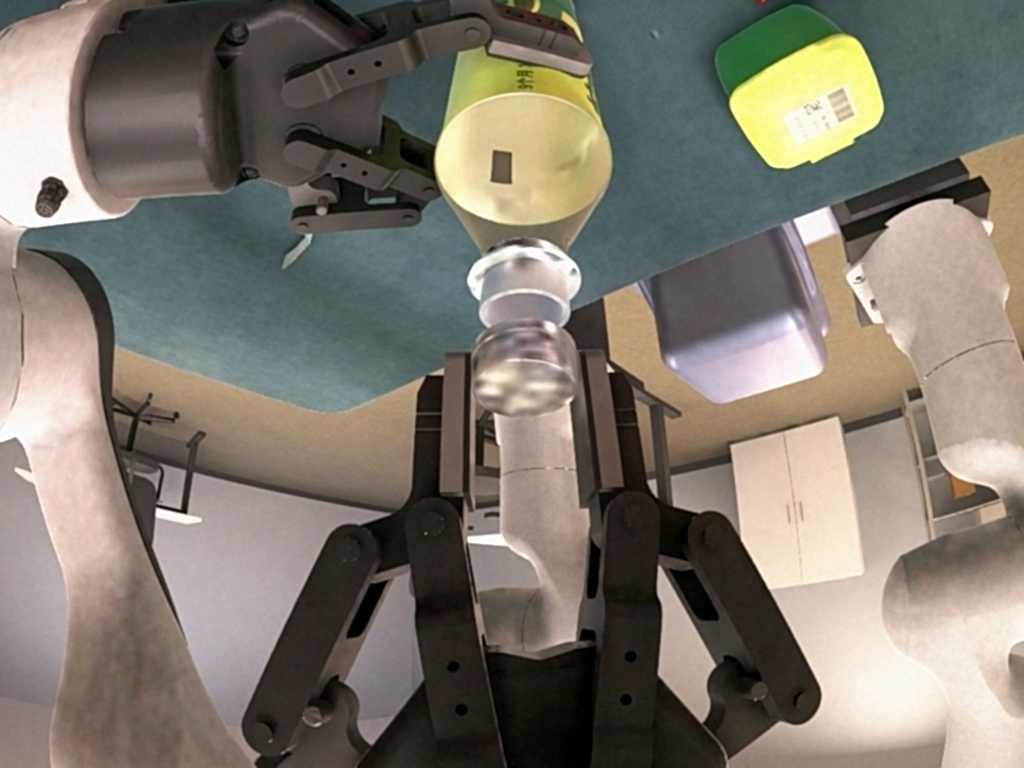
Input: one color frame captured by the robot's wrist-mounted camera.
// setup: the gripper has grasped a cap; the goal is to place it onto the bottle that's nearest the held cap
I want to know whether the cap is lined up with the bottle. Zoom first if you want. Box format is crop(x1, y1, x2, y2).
crop(440, 250, 600, 410)
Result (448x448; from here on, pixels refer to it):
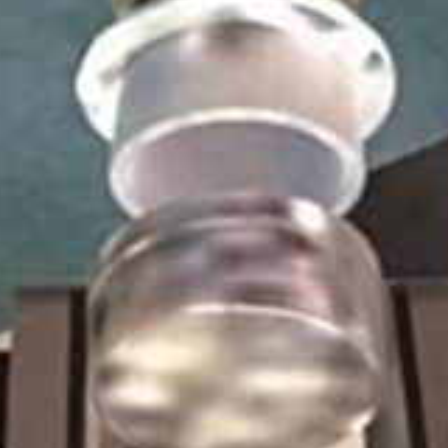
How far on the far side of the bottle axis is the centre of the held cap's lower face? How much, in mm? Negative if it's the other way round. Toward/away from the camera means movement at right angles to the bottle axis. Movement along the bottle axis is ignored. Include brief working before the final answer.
Leading end at (234, 290), bottle at (237, 184)
Gap along the axis ≈ 10.3 mm
Pushed straight on, it lands at (232, 198)
Its miss has a component of 13.4 px farther from the camera
Scale that way ≈ 5.29 px/mm
Offset = 13.4 / 5.29 = 2.5 mm
=> 2.5
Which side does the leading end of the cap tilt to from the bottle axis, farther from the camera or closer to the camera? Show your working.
If it were straight, the cap would be seen about 63° from end-on
It's seen about 50° from end-on
Its tail end leans 63 - 50 = 13° closer to the camera, so its leading end points farther from the camera
=> farther
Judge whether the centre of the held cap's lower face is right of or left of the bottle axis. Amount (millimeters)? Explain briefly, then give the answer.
Leading end at (234, 290), bottle at (237, 184)
Gap along the axis ≈ 10.3 mm
Pushed straight on, it lands at (232, 198)
Its miss has a component of 4.6 px left
Scale that way ≈ 10.19 px/mm
Offset = 4.6 / 10.19 = 0.5 mm
=> left, 0.5 mm
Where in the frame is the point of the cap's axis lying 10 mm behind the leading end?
(238, 375)
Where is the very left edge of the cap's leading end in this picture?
(87, 296)
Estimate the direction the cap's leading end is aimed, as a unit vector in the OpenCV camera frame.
[-0.03, -0.81, 0.59]
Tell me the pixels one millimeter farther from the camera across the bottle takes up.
5.4
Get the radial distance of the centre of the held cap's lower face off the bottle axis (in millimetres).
2.6 mm
